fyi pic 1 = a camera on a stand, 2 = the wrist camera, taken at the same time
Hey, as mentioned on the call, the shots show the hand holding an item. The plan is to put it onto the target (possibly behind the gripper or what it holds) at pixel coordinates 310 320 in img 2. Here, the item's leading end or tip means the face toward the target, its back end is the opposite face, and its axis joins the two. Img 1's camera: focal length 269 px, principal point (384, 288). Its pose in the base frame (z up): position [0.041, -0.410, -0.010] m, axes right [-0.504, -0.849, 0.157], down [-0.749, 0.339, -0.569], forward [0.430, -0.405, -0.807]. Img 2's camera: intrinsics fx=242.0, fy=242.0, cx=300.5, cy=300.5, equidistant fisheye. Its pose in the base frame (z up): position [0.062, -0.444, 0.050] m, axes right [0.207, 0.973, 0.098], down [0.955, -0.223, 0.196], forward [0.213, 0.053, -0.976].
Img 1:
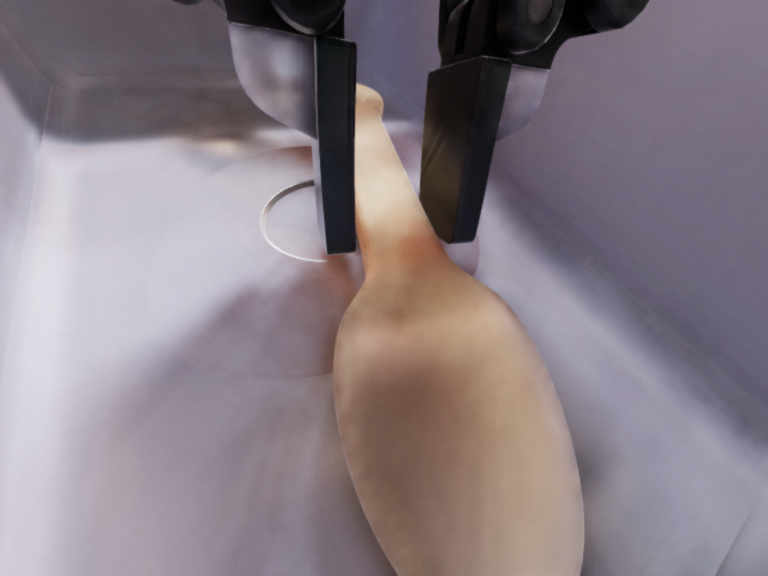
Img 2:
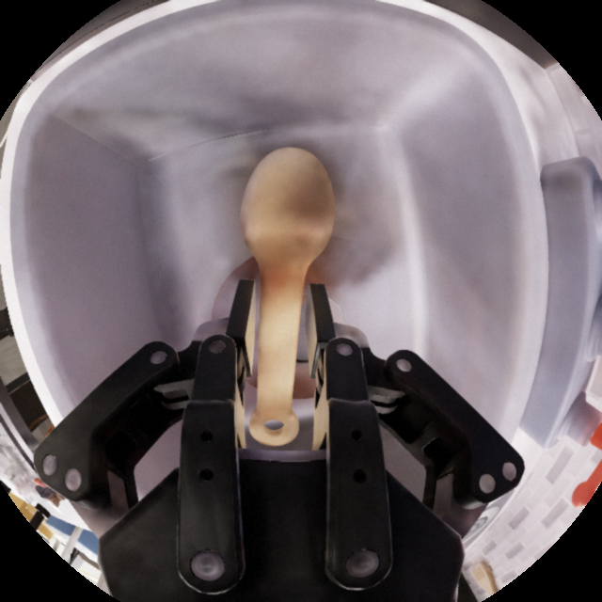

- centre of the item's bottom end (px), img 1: (392, 226)
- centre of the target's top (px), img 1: (328, 225)
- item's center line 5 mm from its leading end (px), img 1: (395, 213)
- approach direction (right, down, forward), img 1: [-0.16, 0.57, 0.81]
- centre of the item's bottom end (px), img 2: (275, 310)
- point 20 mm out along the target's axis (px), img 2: (317, 332)
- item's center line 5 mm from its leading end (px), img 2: (275, 313)
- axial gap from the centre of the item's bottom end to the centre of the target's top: 2.3 mm
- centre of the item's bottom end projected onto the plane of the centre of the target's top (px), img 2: (275, 309)
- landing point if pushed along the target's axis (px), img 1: (390, 232)
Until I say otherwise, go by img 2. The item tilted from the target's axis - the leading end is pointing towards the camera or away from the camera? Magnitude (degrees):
0°
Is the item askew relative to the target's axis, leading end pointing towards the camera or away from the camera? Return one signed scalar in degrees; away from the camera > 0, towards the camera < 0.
0
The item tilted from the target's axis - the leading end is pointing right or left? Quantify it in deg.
0°
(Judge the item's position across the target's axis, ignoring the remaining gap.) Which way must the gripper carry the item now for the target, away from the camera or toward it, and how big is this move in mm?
Away from the camera, 10.1 mm.
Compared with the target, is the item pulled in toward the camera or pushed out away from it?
Pulled in
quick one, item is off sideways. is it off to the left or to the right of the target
to the left
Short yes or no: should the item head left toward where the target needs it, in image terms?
No
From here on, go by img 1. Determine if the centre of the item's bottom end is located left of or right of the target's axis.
right
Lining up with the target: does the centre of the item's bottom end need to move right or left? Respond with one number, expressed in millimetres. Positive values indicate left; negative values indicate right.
18.6
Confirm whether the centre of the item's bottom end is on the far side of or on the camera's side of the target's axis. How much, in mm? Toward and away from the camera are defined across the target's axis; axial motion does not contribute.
far side, 0.6 mm
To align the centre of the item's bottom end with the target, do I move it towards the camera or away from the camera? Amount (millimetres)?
towards, 0.6 mm
